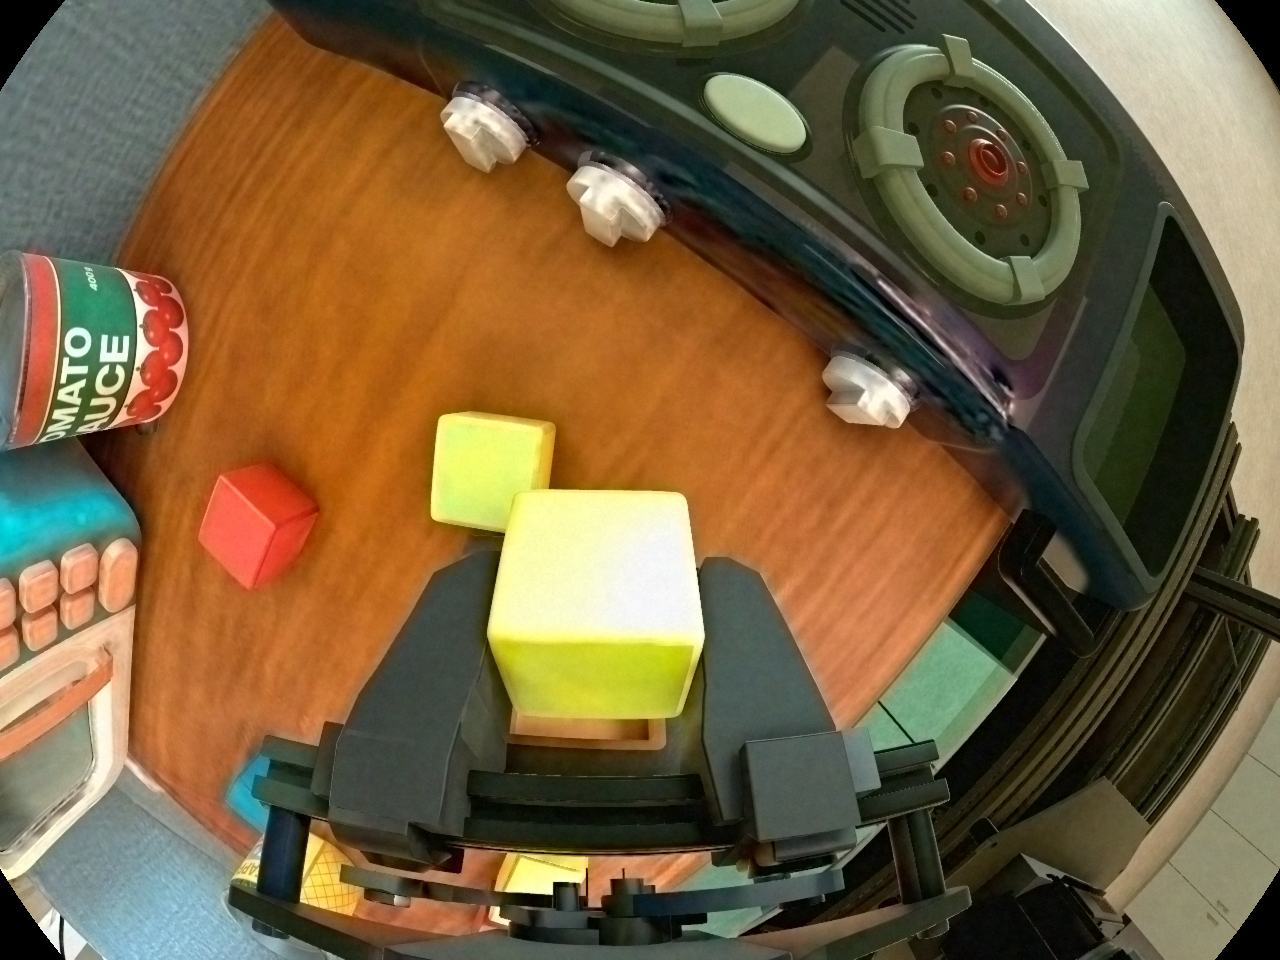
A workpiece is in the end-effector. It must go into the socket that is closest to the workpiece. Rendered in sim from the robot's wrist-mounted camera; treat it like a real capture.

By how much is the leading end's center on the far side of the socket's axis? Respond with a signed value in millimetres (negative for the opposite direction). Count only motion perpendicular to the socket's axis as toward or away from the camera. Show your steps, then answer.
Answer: Leading end at [599, 651], socket at [579, 674]
Gap along the axis ≈ 18.1 mm
Pushed straight in, it lands at [600, 696]
Its miss has a component of 23.7 px nearer to the camera
Scale that way ≈ 3.8 px/mm
Offset = 23.7 / 3.8 = 6.2 mm
Answer: -6.2
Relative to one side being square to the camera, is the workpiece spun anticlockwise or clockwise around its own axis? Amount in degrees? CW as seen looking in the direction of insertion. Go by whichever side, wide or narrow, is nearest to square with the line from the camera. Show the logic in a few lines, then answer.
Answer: Across its leading end, its midline runs from [523, 649] to [675, 650]
Square to the camera, that would run from [523, 652] to [675, 647]
So it's rolled about 3° clockwise
Answer: clockwise, 3°
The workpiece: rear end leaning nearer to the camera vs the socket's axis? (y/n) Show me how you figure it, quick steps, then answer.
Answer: Leading end at [599, 651]
20 mm back along its center line: [597, 590]
If it were straight, that would be at [597, 581]
The difference has a component of 8.4 px nearer to the camera
At about 4.6 px/mm, that's 8.4 / 4.6 = 1.8 mm
Its rear end leans asin(1.8 / 20) = 5° that way, so its leading end points further from the camera
Answer: yes
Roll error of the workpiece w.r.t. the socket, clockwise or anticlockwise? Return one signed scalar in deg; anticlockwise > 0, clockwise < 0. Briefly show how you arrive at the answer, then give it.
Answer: Across its leading end, its midline runs from [523, 649] to [675, 650]
Matched to the socket, that would run from [523, 647] to [676, 652]
So it's rolled about 1° anticlockwise
Answer: 1
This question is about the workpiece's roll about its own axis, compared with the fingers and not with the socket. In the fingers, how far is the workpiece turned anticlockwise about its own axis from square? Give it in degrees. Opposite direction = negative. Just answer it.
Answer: -1
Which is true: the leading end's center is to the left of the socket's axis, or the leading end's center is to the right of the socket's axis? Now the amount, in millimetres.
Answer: right, 4.4 mm
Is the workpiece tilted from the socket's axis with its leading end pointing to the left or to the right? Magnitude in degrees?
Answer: right, 1°
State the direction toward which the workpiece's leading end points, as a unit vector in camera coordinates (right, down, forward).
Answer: [-0.04, 0.75, 0.67]
